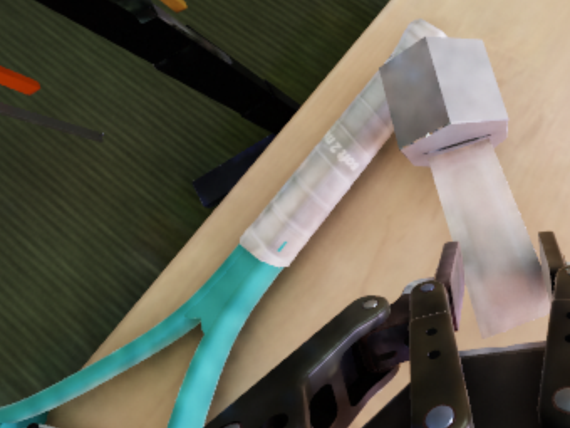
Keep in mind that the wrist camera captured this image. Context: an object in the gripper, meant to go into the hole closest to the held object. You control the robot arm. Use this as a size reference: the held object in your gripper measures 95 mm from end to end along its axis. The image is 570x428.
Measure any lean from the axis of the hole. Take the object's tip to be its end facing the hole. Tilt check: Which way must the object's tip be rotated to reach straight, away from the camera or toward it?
The tip must be rotated 15° toward the camera.
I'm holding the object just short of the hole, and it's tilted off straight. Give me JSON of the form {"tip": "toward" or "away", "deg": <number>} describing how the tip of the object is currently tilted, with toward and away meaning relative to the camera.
{"tip": "away", "deg": 15}
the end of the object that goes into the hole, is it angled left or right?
left
